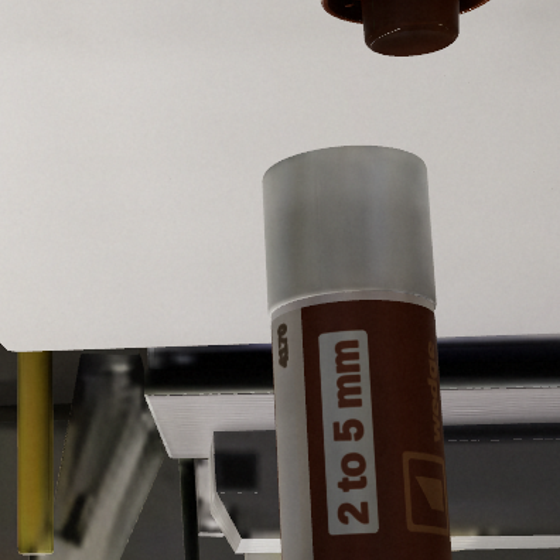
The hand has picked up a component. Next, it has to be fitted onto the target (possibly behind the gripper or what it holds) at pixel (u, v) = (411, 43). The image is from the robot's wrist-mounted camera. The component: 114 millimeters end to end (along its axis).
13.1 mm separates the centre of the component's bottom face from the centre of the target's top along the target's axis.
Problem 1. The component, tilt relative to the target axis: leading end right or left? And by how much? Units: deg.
left, 0.9°
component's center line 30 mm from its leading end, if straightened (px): (355, 445)
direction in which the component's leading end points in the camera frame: [-0.01, -0.97, 0.24]
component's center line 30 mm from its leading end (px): (359, 441)
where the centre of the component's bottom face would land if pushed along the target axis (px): (338, 58)
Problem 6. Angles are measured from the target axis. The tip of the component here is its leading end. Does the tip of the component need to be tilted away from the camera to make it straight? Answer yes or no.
no
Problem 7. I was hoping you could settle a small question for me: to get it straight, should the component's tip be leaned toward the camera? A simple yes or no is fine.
Yes
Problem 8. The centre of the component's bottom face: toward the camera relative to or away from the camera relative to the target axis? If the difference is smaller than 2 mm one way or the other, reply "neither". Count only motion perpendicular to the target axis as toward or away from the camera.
away
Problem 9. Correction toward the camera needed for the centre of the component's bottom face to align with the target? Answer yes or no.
yes
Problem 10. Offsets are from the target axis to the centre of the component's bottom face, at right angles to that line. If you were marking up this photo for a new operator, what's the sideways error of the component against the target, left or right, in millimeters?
Left, 8 mm
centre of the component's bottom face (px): (343, 173)
